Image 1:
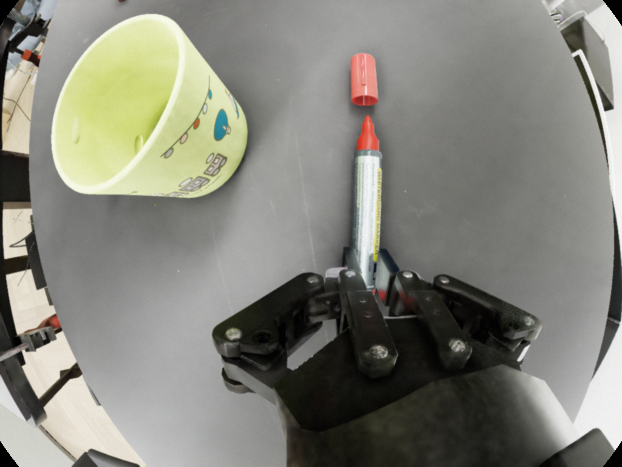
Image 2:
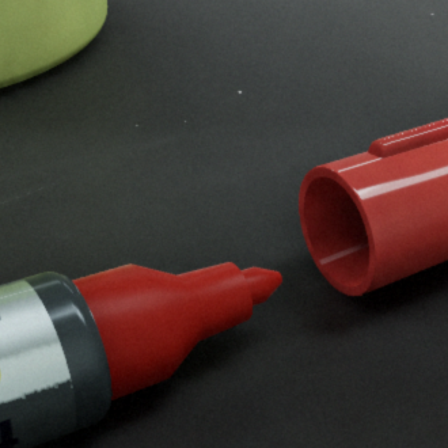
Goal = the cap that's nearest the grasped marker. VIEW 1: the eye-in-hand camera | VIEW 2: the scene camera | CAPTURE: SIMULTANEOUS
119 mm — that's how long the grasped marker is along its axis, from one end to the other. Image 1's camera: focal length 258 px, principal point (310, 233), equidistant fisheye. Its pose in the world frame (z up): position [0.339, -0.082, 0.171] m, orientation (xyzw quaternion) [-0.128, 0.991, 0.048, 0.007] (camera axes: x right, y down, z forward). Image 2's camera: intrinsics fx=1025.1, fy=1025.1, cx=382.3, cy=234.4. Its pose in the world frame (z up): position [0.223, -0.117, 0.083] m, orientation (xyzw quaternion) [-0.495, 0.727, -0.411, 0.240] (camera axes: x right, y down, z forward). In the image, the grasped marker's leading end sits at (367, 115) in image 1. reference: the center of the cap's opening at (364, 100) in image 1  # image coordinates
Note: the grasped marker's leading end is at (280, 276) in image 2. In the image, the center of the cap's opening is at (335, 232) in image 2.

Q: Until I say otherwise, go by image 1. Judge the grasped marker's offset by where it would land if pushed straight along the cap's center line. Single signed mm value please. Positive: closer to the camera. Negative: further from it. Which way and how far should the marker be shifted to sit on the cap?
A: 3

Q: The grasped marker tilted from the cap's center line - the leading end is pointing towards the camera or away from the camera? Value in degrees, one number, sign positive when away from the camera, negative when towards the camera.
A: 1.3

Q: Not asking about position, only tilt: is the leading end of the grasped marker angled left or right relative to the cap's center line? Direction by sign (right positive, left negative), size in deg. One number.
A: 0.5
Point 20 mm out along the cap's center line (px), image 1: (365, 128)
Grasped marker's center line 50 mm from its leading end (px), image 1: (367, 188)
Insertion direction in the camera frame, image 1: [0.02, -1.00, -0.09]
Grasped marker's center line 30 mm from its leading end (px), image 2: (48, 354)
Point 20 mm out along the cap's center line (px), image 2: (199, 279)
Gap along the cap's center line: 0.010 m
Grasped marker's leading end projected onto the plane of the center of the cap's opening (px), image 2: (344, 253)
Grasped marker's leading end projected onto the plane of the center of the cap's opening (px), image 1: (367, 102)

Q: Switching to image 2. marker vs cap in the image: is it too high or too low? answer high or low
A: low
